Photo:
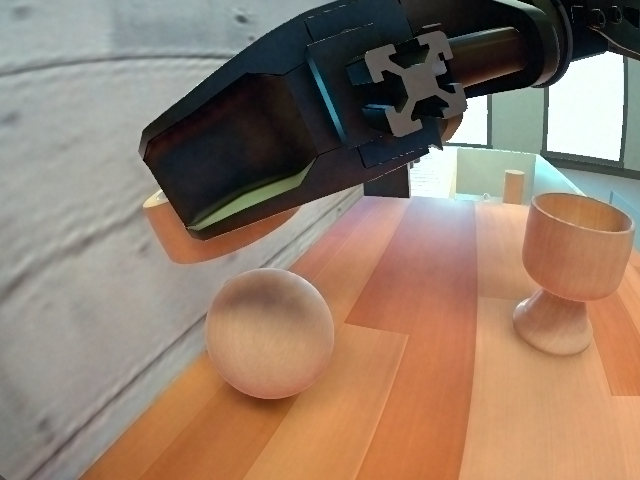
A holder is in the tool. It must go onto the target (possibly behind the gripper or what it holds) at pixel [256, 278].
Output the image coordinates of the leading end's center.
(234, 221)
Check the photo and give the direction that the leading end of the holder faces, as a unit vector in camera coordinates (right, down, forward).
[0.31, 0.85, 0.43]
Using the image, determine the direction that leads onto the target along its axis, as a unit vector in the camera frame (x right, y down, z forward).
[0.08, 0.91, 0.41]
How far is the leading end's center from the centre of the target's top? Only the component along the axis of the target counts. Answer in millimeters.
16.1 mm
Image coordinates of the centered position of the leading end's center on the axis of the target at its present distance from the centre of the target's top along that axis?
(246, 225)
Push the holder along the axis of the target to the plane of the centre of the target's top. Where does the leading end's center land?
(245, 272)
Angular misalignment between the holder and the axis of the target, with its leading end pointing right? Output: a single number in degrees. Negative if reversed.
+13
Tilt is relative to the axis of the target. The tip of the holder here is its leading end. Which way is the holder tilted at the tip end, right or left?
Right
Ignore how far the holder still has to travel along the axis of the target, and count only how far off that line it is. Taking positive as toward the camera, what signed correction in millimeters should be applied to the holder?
+4.6 mm
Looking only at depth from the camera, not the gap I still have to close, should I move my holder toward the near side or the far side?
Toward the near side.
